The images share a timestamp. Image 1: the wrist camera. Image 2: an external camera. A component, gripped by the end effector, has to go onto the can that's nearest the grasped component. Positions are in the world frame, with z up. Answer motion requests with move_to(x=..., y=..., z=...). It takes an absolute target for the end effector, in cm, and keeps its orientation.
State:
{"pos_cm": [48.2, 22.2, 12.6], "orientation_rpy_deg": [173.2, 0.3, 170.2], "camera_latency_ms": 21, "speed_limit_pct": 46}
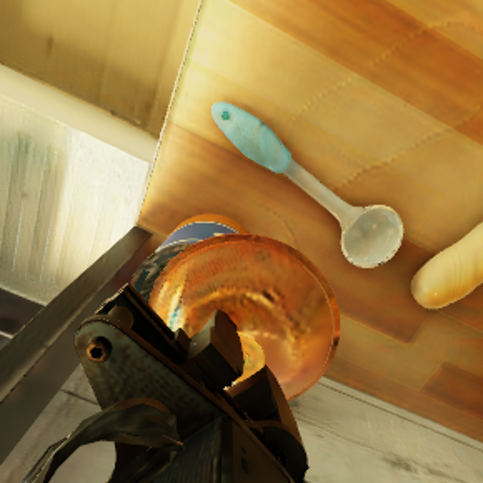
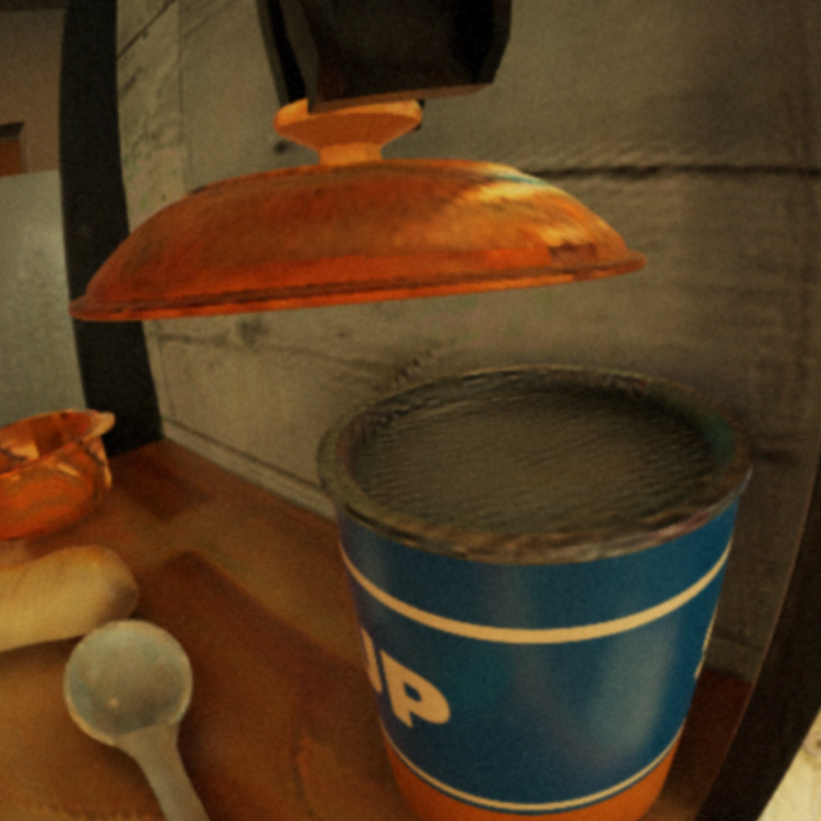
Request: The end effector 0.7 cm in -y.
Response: move_to(x=48.2, y=21.5, z=12.6)
